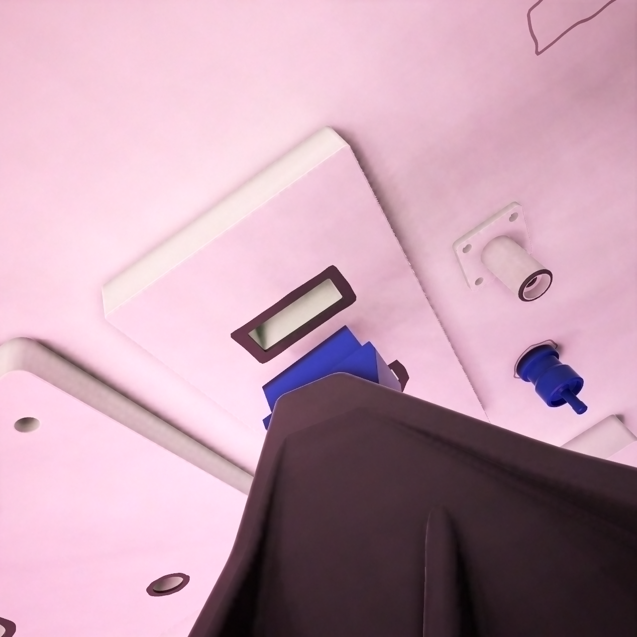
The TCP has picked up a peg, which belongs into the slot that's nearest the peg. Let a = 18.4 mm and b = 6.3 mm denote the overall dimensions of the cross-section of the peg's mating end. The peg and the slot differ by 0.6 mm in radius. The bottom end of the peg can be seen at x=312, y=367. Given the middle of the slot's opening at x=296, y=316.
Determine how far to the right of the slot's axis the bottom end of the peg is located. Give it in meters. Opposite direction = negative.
-0.0017
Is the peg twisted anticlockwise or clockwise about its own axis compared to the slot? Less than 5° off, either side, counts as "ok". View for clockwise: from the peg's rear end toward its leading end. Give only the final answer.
ok
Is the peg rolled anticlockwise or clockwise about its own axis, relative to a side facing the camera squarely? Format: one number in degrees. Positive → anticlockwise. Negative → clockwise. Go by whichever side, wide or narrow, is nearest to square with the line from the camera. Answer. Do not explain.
8
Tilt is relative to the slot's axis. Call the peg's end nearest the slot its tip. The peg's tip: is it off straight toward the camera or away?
Away, by 15°.
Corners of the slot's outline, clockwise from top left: x=246, y=334, x=329, y=277, x=345, y=299, x=265, y=353
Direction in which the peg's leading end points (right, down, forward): [-0.29, -0.43, 0.86]
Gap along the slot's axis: 0.0134 m
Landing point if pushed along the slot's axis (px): x=289, y=320
